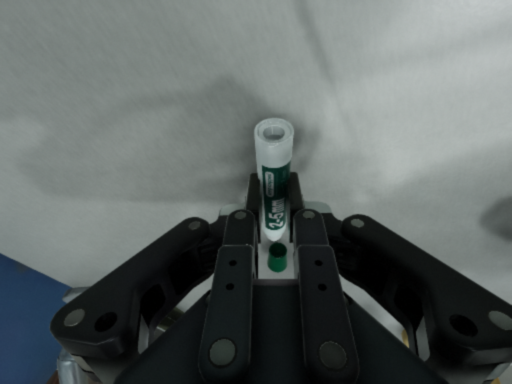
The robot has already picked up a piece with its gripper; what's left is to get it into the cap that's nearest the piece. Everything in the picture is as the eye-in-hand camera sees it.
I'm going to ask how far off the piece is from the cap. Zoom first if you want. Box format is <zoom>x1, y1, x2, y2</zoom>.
<zoom>200, 190, 300, 290</zoom>
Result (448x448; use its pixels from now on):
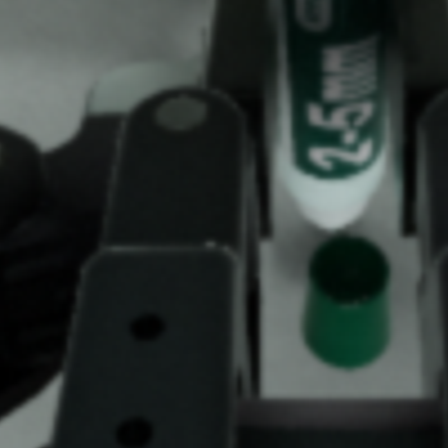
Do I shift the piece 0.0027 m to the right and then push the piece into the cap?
Not yet. Swing the piece's back end 5.9° further from the camera, pivoting on its leading end. Then make that move, and slide it straight in.
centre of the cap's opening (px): (349, 269)
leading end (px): (336, 221)
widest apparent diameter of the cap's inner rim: 71 px
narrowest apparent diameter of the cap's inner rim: 63 px
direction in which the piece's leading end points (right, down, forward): [0.06, 0.59, 0.81]
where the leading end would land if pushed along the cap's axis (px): (334, 269)
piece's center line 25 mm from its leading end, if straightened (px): (338, 140)
